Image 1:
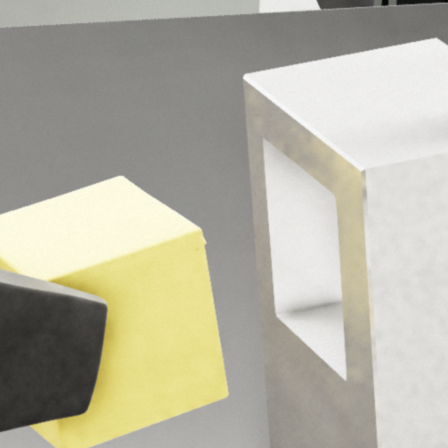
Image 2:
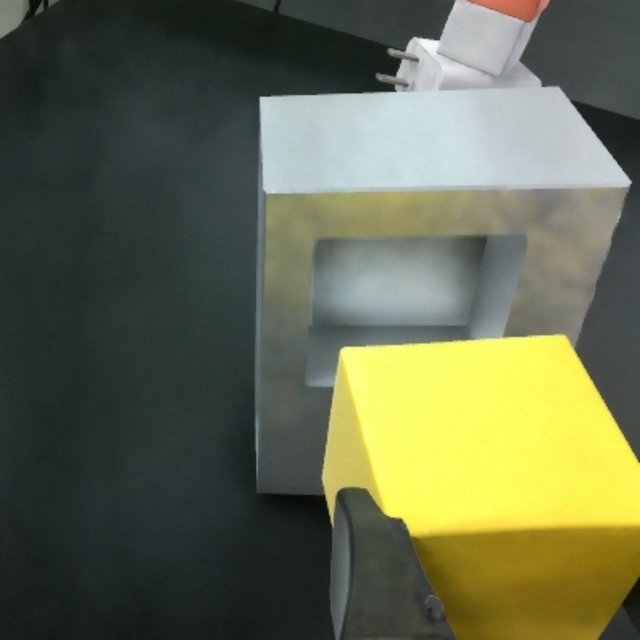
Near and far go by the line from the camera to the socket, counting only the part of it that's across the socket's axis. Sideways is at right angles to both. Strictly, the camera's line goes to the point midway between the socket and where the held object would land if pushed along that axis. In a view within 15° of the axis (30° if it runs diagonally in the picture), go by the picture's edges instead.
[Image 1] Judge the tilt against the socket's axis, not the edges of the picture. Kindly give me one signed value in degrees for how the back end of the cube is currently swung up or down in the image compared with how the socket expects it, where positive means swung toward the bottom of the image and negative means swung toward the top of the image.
+7°
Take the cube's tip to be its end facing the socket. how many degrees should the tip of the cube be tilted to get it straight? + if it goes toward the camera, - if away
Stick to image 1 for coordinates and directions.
+4°
